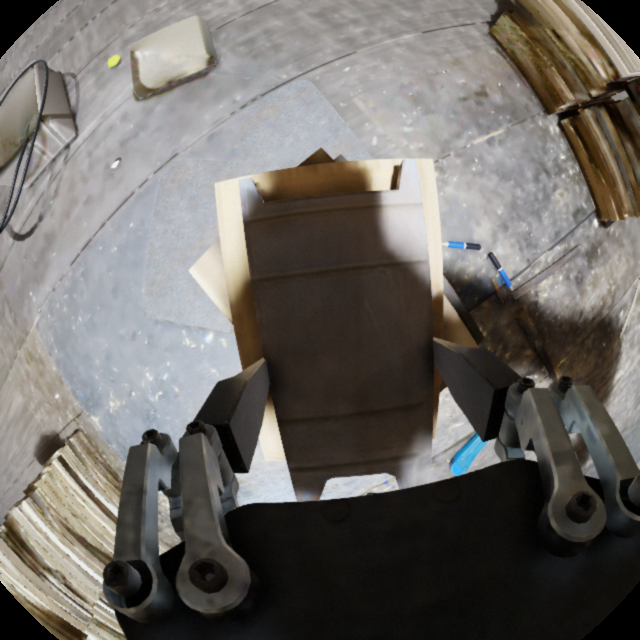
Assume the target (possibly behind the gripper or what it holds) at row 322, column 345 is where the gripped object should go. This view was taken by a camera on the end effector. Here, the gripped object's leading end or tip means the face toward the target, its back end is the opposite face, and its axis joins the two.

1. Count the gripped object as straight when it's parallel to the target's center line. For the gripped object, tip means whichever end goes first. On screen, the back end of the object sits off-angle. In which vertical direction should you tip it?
Down
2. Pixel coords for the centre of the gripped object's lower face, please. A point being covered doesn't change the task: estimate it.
[353, 348]
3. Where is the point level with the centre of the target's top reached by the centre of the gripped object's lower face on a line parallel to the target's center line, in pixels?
[349, 336]
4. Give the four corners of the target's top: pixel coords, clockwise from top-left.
[213, 182], [431, 157], [446, 438], [264, 461]
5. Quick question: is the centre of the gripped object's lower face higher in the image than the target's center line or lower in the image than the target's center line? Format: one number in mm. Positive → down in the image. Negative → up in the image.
7.4
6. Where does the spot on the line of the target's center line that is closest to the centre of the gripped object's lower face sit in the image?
[348, 332]
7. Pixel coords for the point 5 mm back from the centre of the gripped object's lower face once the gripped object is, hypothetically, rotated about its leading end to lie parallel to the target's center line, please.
[354, 351]
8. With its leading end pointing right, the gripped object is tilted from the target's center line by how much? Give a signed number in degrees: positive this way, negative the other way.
1
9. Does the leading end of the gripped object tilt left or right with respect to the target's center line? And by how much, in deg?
1° right
